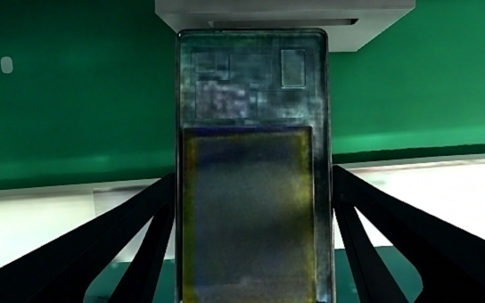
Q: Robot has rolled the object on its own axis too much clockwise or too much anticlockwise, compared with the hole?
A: clockwise
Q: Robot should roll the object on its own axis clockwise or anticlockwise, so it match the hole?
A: anticlockwise
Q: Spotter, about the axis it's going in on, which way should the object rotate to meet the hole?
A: Counterclockwise
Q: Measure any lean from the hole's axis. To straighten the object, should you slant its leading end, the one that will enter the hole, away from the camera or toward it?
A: toward
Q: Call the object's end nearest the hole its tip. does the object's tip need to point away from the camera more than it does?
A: no
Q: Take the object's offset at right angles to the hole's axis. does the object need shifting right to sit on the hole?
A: yes
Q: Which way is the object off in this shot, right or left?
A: It's off to the left.
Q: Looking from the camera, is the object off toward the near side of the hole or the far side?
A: Near side
